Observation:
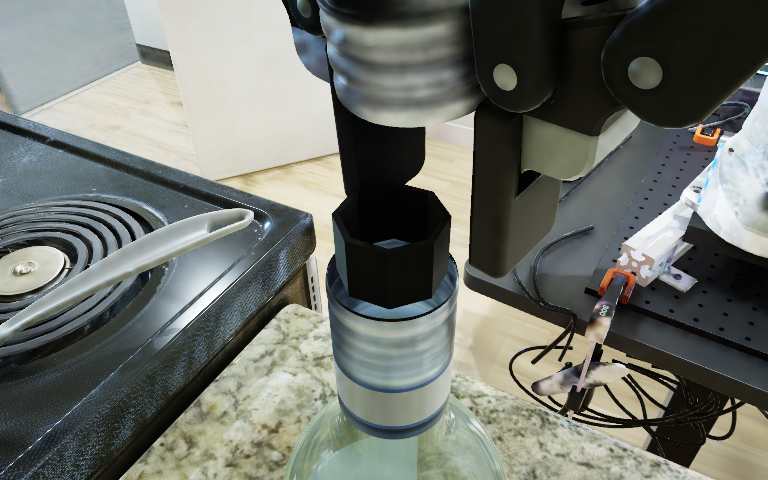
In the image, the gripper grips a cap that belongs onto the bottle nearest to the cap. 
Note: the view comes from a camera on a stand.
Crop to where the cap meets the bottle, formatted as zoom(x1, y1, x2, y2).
zoom(160, 0, 610, 450)
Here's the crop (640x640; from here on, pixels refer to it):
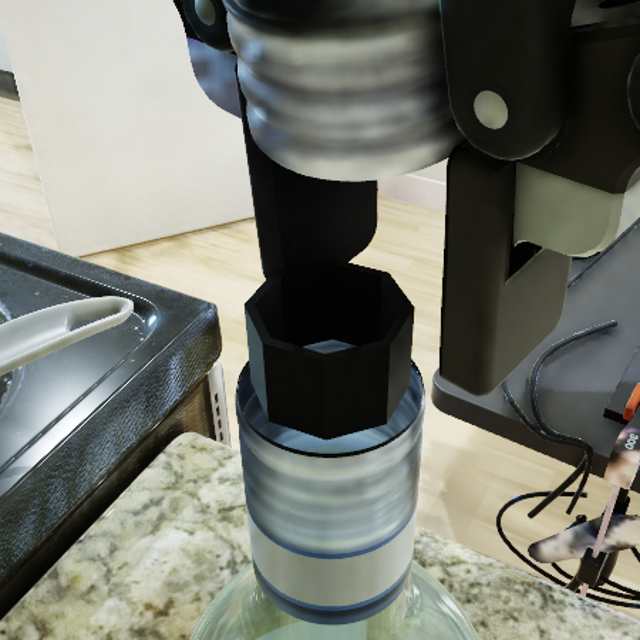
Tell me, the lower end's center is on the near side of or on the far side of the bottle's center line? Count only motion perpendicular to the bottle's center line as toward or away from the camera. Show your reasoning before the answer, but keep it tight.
Lower end at (369, 111), bottle at (329, 305)
Gap along the axis ≈ 28.7 mm
Pushed straight on, it lands at (365, 300)
Its miss has a component of 4.9 px to the far side
Scale that way ≈ 4.16 px/mm
Offset = 4.9 / 4.16 = 1.2 mm
Answer: Far side
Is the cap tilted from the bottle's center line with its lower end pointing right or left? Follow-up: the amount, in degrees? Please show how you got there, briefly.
Lower end at (369, 111)
10 mm back along its center line: (362, 33)
If it were straight, that would be at (371, 28)
The difference has a component of 9.4 px left
At about 8.77 px/mm, that's 9.4 / 8.77 = 1.1 mm
Its upper end leans asin(1.1 / 10) = 6° that way, so its lower end points right
Answer: Right, 6 degrees
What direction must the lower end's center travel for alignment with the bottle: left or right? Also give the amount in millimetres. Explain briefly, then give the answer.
Lower end at (369, 111), bottle at (329, 305)
Gap along the axis ≈ 28.7 mm
Pushed straight on, it lands at (365, 300)
Its miss has a component of 36.3 px right
Scale that way ≈ 6.98 px/mm
Offset = 36.3 / 6.98 = 5.2 mm
Answer: Left, 5.2 mm
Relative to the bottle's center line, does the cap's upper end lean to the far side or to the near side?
Near side
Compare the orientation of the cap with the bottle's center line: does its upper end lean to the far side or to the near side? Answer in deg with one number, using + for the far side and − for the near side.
-7
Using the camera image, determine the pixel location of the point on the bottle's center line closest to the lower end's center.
(326, 115)
